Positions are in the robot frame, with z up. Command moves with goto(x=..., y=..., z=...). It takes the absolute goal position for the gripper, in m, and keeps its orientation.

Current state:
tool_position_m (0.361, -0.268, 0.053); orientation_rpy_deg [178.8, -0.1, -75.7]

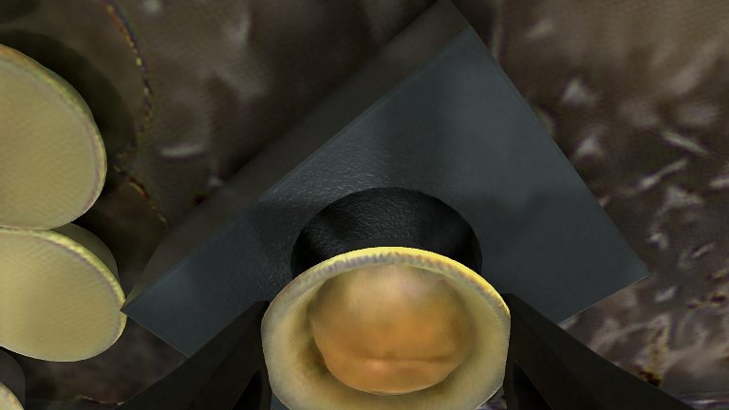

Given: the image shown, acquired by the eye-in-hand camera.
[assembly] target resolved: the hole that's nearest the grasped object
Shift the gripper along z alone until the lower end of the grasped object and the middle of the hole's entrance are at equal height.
goto(x=0.361, y=-0.268, z=0.051)
